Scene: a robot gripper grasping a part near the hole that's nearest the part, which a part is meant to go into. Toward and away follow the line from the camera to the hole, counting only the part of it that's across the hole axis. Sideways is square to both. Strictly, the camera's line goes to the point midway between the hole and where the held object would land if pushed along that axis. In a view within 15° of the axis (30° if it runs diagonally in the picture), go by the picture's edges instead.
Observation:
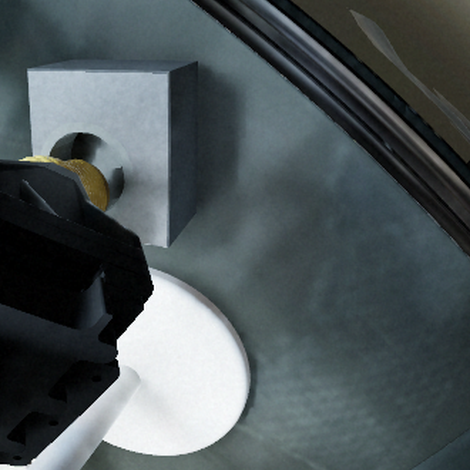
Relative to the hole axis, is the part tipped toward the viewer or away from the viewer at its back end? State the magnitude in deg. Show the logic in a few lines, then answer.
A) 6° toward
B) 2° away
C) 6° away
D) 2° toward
Leading end at x=86, y=191
10 mm back along its center line: x=71, y=195
If it were straight, that would be at x=75, y=198
The difference has a component of 1.9 px away from the viewer
At about 1.97 px/mm, that's 1.9 / 1.97 = 1.0 mm
Its back end leans asin(1.0 / 10) = 6° that way, so its leading end points toward the viewer
Final answer: C
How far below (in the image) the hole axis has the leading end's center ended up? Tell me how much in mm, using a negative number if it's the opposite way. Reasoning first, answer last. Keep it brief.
Leading end at x=86, y=191, hole at x=84, y=174
Gap along the axis ≈ 2.6 mm
Pushed straight in, it lands at x=89, y=189
Its miss has a component of 15.3 px toward the bottom of the picture
Scale that way ≈ 2.31 px/mm
Offset = 15.3 / 2.31 = 6.6 mm
Final answer: 6.6
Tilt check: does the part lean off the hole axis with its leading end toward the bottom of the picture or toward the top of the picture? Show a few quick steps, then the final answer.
Leading end at x=86, y=191
10 mm back along its center line: x=71, y=195
If it were straight, that would be at x=75, y=198
The difference has a component of 4.4 px toward the top of the picture
At about 2.42 px/mm, that's 4.4 / 2.42 = 1.8 mm
Its back end leans asin(1.8 / 10) = 10° that way, so its leading end points toward the bottom of the picture
Final answer: down
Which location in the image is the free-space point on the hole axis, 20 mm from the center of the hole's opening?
x=60, y=188
